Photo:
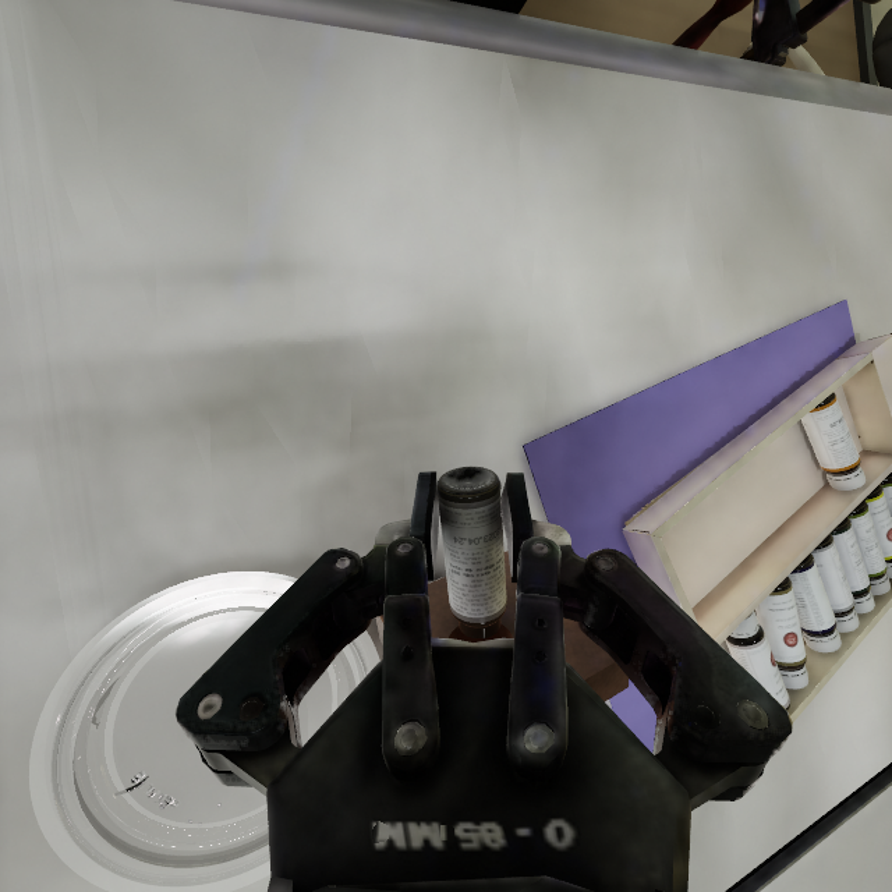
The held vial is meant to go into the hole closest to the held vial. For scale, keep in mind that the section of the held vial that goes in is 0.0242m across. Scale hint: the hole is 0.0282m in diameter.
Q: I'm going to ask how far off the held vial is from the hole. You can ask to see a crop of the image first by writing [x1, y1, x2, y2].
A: [290, 370, 620, 700]
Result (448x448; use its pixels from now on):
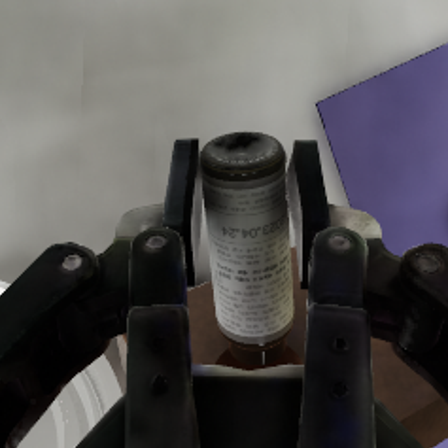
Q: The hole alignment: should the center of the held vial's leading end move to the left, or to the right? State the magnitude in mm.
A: left, 0.6 mm
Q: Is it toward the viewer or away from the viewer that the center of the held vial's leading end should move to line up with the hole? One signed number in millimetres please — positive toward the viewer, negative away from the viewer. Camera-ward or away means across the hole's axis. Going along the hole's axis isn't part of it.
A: 7.6
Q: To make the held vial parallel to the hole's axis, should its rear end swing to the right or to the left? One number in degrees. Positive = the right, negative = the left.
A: 0
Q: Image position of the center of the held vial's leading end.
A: [257, 344]
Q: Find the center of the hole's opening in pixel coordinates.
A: [258, 371]
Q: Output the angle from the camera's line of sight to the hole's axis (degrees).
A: 45°
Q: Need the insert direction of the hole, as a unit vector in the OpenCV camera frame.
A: [0.10, 0.92, 0.38]
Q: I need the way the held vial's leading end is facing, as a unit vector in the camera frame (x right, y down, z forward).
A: [0.09, 0.92, 0.38]
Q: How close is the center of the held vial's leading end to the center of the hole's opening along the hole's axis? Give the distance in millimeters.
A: 3.8 mm
